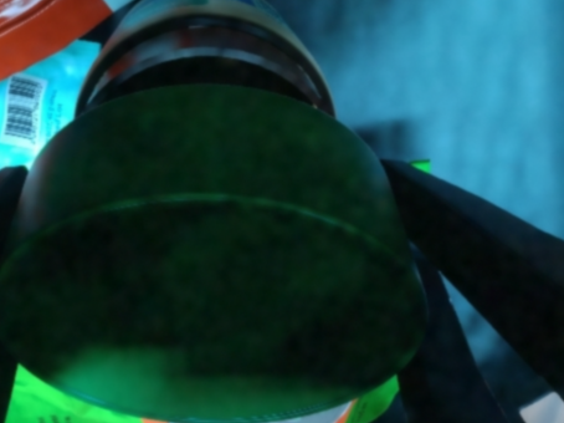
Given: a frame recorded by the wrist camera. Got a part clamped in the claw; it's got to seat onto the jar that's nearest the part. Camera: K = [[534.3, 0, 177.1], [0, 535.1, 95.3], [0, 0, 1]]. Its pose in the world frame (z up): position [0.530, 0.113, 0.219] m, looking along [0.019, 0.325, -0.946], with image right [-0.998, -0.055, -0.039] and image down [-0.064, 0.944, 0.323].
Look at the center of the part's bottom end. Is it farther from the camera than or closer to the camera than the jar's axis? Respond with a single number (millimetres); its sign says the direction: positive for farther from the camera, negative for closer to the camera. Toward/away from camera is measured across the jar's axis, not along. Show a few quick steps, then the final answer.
Leading end at (204, 227), jar at (205, 185)
Gap along the axis ≈ 14.6 mm
Pushed straight on, it lands at (203, 188)
Its miss has a component of 2.7 px farther from the camera
Scale that way ≈ 4.29 px/mm
Offset = 2.7 / 4.29 = 0.6 mm
So: +0.6
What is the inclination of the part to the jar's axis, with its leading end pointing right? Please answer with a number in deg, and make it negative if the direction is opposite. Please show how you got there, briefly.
Leading end at (204, 227)
20 mm back along its center line: (204, 333)
If it were straight, that would be at (205, 303)
The difference has a component of 2.3 px left
At about 6.67 px/mm, that's 2.3 / 6.67 = 0.3 mm
Its rear end leans asin(0.3 / 20) = 1° that way, so its leading end points right
So: +1
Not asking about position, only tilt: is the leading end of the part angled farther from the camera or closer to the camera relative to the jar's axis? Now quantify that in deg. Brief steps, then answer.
Leading end at (204, 227)
20 mm back along its center line: (204, 333)
If it were straight, that would be at (205, 303)
The difference has a component of 35.9 px farther from the camera
At about 5.42 px/mm, that's 35.9 / 5.42 = 6.6 mm
Its rear end leans asin(6.6 / 20) = 19° that way, so its leading end points closer to the camera
So: closer, 19 deg
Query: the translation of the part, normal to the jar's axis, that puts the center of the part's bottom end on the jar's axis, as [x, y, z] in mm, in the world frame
[-0.2, -0.6, 0.0]
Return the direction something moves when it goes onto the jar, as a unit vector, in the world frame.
[0.00, 0.00, -1.00]
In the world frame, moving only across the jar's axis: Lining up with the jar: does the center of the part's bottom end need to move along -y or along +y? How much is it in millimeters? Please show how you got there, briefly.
Move right ≈ 0.3 mm, along [-1.00, -0.09, 0.00]
Move farther from the camera ≈ -0.6 mm, along [-0.09, 1.00, 0.00]
y: 0.3 × -0.09 + -0.6 × 1.0 = -0.6 mm
So: -y, 0.6 mm
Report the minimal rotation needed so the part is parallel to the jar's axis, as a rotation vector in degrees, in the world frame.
[19, 1, 0]
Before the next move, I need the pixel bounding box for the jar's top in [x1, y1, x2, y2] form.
[65, 46, 350, 302]
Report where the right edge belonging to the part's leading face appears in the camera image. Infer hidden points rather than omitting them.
(388, 228)
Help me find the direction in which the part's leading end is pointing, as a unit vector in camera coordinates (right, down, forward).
[0.04, -0.62, 0.78]
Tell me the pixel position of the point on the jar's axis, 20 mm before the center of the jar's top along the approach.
(206, 241)
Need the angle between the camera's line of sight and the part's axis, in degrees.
52 deg
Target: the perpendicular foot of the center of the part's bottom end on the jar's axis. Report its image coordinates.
(206, 224)
